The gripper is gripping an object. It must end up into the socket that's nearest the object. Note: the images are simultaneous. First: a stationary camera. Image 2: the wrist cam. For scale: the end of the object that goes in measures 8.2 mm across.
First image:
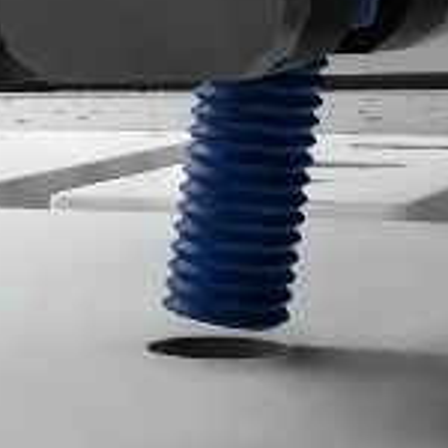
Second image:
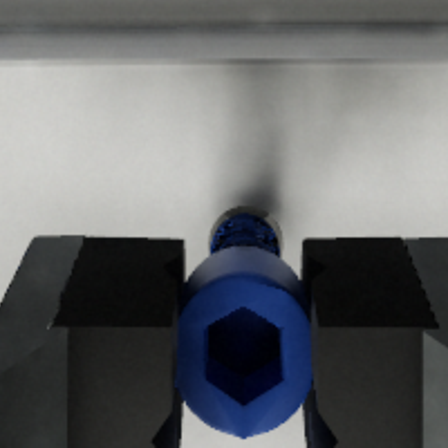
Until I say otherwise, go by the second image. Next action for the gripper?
Tilt the object's rear end 11° further from the camera, pivoting on its leading end. Then slide it straight in.

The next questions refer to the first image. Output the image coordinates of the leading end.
[224, 314]

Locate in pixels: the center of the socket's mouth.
[218, 346]

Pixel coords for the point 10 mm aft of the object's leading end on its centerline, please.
[246, 165]

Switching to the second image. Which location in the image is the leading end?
[244, 249]

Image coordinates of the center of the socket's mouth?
[246, 243]

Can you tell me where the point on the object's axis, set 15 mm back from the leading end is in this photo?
[244, 296]

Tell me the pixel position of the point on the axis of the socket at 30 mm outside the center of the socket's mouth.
[244, 425]

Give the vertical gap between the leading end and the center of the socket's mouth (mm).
2.1

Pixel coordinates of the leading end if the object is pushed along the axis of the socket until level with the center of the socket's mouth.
[245, 240]

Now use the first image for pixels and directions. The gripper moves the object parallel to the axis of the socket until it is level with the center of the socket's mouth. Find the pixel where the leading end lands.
[225, 346]

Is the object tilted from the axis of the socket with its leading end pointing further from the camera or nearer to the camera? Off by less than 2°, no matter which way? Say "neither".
further

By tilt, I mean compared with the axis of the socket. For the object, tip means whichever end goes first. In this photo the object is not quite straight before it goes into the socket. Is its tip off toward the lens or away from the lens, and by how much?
Away from the lens, 4°
